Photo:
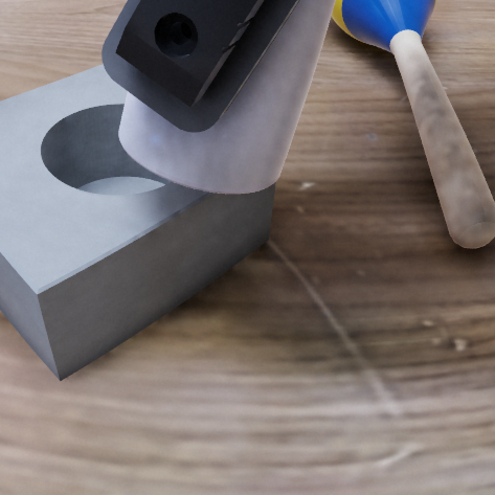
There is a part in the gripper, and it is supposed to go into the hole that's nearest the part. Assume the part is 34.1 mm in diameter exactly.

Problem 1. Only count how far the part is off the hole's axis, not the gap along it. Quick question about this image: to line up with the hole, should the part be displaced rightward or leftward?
It should be displaced leftward.

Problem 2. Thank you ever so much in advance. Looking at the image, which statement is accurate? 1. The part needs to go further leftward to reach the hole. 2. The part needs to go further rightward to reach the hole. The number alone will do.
1

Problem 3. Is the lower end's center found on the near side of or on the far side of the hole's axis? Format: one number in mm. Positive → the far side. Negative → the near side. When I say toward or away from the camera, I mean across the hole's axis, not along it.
-24.2

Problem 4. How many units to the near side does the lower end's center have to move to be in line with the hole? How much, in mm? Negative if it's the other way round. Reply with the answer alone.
-24.2

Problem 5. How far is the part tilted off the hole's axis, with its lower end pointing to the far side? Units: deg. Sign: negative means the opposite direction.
-9.1

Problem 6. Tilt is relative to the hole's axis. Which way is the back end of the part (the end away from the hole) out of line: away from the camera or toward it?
Away from the camera
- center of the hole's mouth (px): (118, 144)
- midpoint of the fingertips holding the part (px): (207, 45)
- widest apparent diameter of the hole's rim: 157 px
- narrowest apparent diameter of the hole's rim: 91 px
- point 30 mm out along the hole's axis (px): (113, 37)
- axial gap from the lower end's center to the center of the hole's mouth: 15.6 mm
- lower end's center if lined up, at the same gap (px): (116, 91)
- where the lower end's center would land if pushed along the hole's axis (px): (198, 207)
